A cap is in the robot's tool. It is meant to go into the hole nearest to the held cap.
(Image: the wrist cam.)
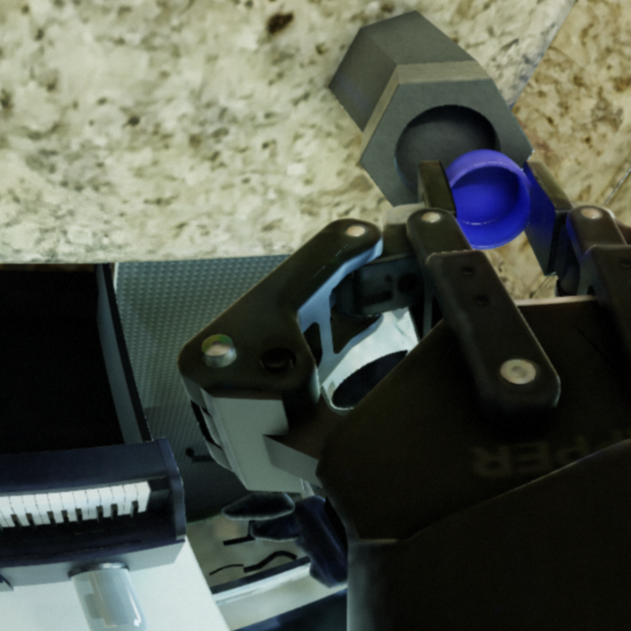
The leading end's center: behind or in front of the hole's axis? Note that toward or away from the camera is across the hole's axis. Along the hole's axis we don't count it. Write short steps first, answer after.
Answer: Leading end at (479, 188), hole at (448, 156)
Gap along the axis ≈ 4.3 mm
Pushed straight in, it lands at (477, 182)
Its miss has a component of 34.6 px away from the viewer
Scale that way ≈ 2.72 px/mm
Offset = 34.6 / 2.72 = 12.7 mm
Answer: behind

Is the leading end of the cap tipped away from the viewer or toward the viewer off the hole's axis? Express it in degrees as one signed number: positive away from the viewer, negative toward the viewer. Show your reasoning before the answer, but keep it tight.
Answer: If it were straight, the cap would be seen about 27° from end-on
It's seen about 24° from end-on
Its tail end leans 27 - 24 = 3° toward the viewer, so its leading end points away from the viewer
Answer: 3

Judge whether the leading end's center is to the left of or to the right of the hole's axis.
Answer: right

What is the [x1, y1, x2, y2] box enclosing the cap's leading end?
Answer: [437, 148, 520, 225]

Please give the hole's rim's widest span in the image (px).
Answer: 107

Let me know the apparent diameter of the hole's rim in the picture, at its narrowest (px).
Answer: 97

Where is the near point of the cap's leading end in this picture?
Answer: (466, 150)

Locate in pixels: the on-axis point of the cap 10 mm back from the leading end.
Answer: (485, 199)

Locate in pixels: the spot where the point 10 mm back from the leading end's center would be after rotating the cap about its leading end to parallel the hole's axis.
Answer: (484, 201)
